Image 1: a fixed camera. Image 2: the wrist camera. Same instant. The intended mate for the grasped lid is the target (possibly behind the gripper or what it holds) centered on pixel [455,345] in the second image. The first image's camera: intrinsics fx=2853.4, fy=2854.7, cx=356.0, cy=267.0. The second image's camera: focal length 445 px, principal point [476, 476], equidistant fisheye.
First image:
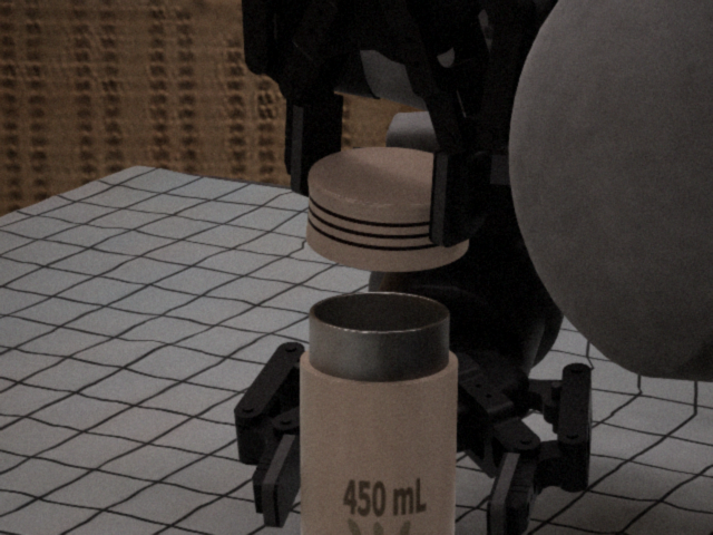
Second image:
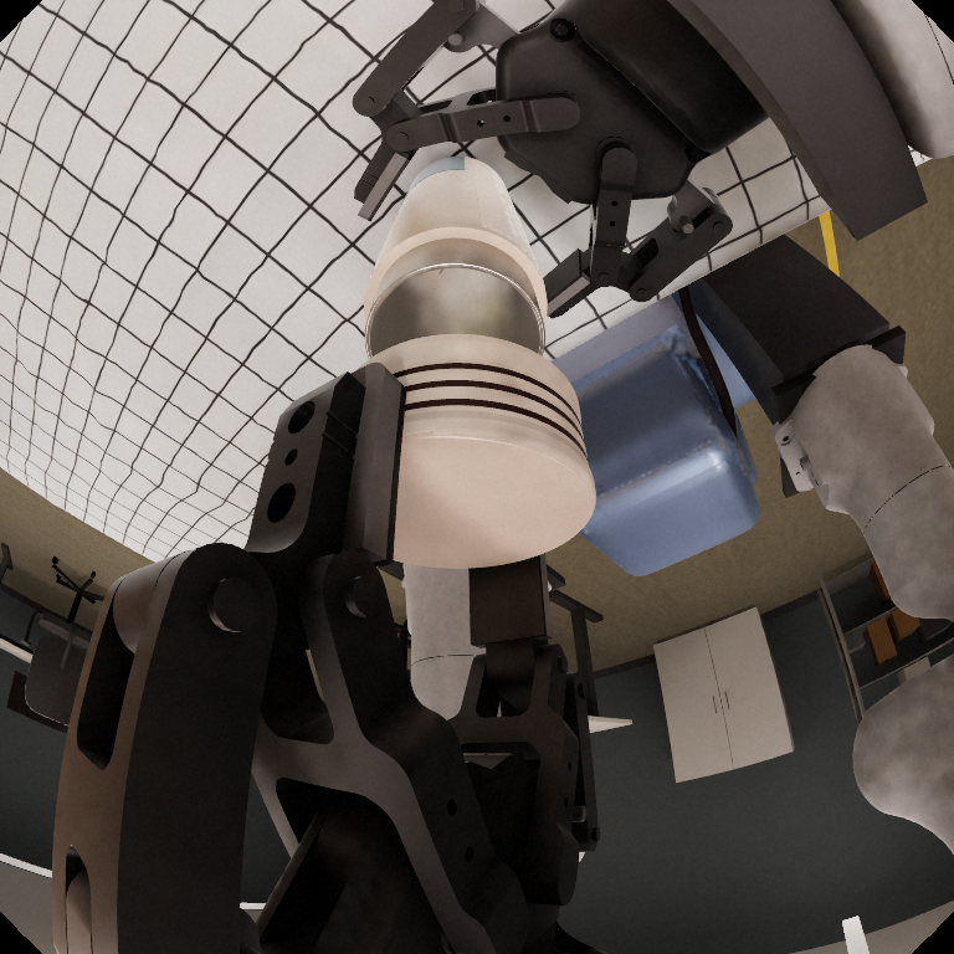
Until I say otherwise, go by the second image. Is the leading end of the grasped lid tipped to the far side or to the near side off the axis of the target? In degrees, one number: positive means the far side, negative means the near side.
-7

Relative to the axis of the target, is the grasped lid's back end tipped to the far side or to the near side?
far side

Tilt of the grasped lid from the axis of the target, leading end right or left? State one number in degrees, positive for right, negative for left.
0

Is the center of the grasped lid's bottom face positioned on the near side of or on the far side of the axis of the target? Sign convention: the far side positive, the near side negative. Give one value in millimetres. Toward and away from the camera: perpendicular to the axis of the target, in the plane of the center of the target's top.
5.6

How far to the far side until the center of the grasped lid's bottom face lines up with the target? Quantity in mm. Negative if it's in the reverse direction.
-5.6
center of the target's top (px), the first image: [379, 311]
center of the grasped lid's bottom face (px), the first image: [387, 239]
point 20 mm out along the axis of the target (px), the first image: [379, 262]
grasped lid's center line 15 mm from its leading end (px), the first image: [389, 203]
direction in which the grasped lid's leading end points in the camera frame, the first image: [-0.04, 0.92, 0.39]
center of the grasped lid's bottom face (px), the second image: [458, 428]
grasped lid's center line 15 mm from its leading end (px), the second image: [457, 477]
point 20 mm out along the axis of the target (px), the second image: [454, 386]
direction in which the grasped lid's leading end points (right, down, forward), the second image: [-0.02, -0.84, 0.54]
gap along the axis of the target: 30.3 mm
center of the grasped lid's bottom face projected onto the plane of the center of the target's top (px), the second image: [458, 360]
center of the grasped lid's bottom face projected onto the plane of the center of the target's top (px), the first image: [386, 314]
